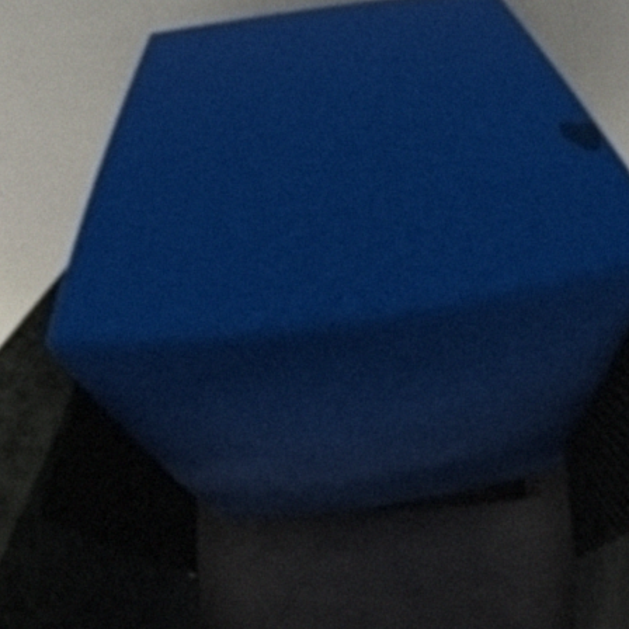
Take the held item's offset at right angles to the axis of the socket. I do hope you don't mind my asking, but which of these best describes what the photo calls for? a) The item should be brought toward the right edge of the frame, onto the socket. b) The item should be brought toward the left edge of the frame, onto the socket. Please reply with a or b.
a
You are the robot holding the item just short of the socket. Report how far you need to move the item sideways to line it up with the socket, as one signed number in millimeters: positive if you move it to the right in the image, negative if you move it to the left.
+2.3 mm
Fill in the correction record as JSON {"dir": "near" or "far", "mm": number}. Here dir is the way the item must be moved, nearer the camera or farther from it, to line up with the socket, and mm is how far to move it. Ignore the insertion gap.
{"dir": "far", "mm": 5.1}
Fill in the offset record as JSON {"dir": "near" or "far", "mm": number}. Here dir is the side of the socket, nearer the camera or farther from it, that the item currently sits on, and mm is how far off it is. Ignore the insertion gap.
{"dir": "near", "mm": 5.1}
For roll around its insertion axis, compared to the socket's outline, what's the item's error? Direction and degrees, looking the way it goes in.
Counterclockwise 8°
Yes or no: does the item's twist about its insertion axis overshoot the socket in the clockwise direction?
No
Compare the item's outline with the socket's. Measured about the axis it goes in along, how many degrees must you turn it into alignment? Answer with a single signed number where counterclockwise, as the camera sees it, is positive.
-8 degrees
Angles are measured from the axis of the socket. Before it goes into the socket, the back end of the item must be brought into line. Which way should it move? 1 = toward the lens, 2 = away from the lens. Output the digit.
2
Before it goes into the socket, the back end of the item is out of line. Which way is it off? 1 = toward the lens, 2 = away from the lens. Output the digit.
1
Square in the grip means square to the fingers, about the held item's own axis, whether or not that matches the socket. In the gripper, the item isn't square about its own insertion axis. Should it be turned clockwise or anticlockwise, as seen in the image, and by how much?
clockwise, 6°
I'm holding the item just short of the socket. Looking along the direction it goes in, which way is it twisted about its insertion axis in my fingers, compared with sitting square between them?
Counterclockwise
